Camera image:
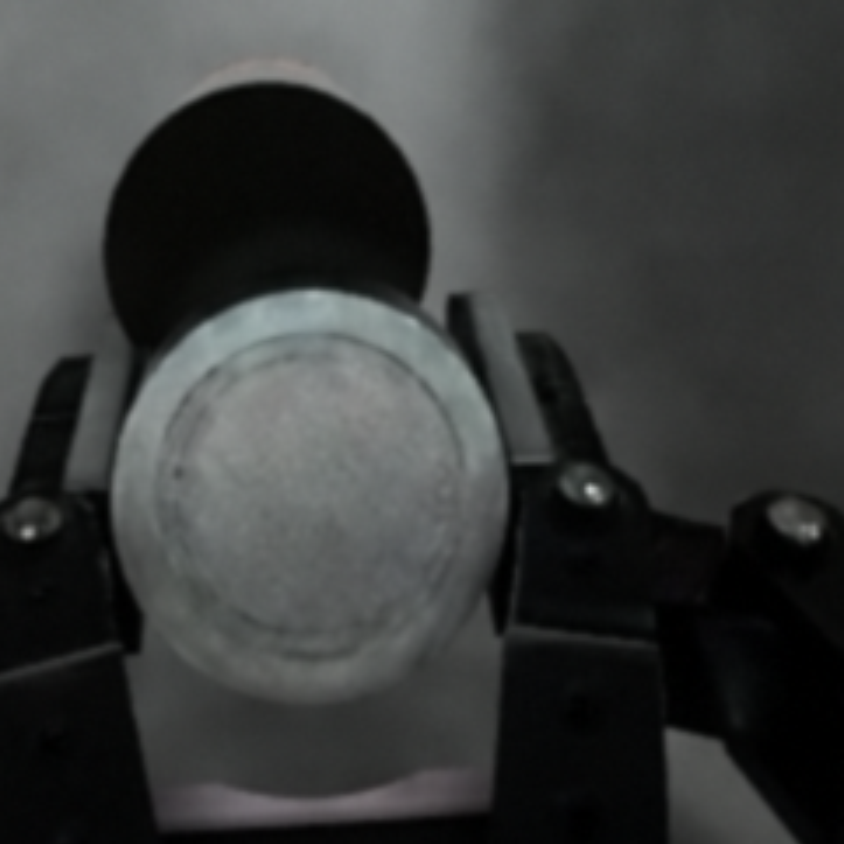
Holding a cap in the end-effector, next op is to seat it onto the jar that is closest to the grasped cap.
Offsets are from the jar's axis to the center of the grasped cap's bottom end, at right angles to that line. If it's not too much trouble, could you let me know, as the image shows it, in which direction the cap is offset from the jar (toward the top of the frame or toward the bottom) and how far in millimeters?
Toward the bottom of the frame, 20.2 mm
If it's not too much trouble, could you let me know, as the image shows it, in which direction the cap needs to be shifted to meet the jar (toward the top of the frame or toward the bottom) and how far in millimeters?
Toward the top of the frame, 20.2 mm
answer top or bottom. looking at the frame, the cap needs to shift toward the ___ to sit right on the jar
top
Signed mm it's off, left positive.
-4.5 mm
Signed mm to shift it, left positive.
4.5 mm
